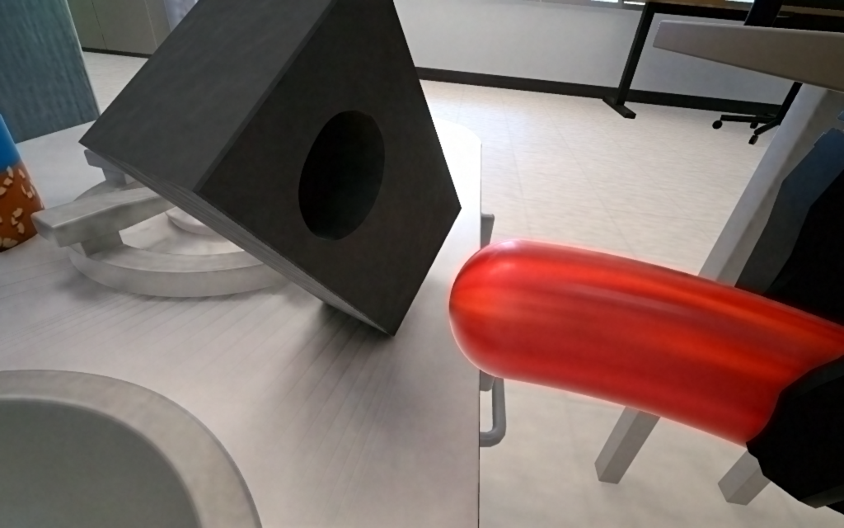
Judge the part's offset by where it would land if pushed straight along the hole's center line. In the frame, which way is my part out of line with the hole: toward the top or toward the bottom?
bottom

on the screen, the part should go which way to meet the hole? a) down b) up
b

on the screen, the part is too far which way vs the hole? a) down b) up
a

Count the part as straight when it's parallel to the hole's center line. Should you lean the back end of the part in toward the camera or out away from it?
toward

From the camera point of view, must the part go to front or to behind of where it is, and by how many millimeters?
To front, 3.4 mm
